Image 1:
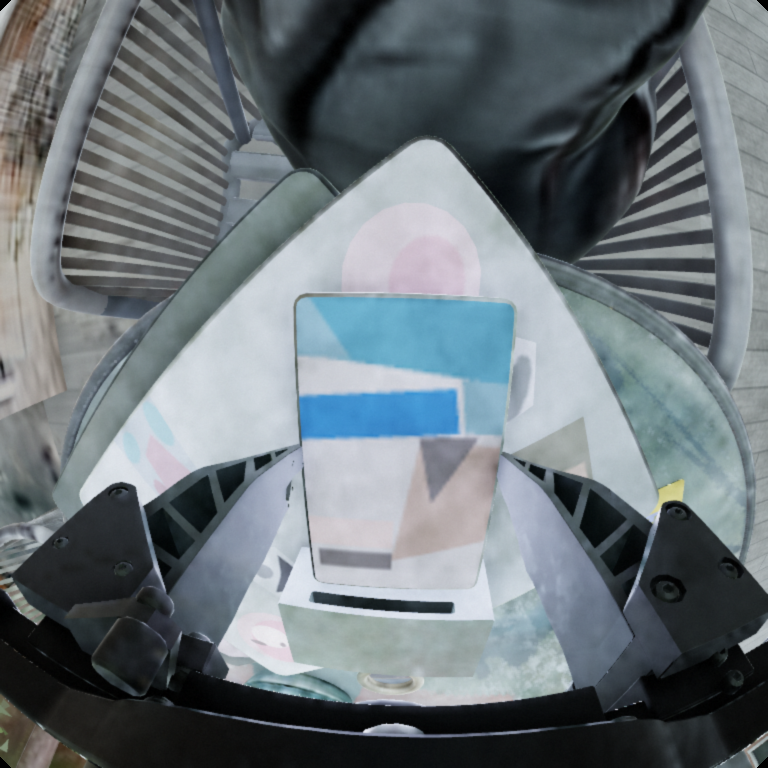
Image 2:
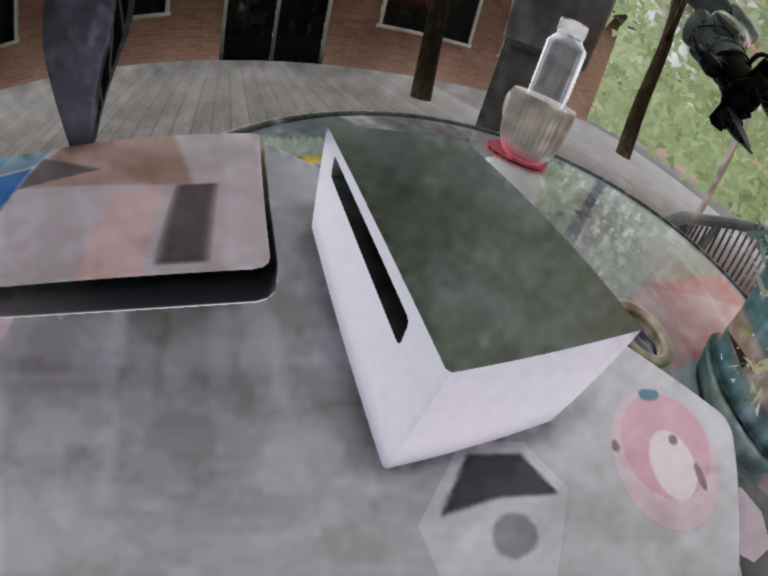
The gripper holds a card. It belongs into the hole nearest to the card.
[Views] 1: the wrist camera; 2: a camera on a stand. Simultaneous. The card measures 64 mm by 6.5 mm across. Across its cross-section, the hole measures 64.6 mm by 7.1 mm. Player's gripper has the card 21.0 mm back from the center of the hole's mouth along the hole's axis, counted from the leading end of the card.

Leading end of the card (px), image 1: [394, 584]
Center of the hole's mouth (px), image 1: [381, 604]
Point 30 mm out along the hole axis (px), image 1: [382, 557]
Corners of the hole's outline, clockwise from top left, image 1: [311, 590], [454, 602], [455, 613], [308, 601]
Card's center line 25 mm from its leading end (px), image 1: [397, 537]
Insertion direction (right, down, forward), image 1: [-0.02, 0.96, 0.28]
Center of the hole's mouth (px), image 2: [358, 226]
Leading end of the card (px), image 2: [267, 191]
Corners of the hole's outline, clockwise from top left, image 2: [334, 155], [409, 321], [398, 346], [330, 176]
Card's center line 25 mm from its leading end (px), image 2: [158, 196]
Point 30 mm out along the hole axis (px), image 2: [227, 227]
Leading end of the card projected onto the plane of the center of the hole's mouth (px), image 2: [357, 193]
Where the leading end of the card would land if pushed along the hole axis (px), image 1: [392, 615]

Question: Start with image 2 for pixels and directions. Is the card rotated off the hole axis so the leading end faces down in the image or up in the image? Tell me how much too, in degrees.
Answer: 1° up

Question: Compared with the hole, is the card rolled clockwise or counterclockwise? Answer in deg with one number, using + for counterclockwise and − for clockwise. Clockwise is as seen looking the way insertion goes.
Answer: +2

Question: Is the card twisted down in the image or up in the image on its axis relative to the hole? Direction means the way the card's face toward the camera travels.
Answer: Up
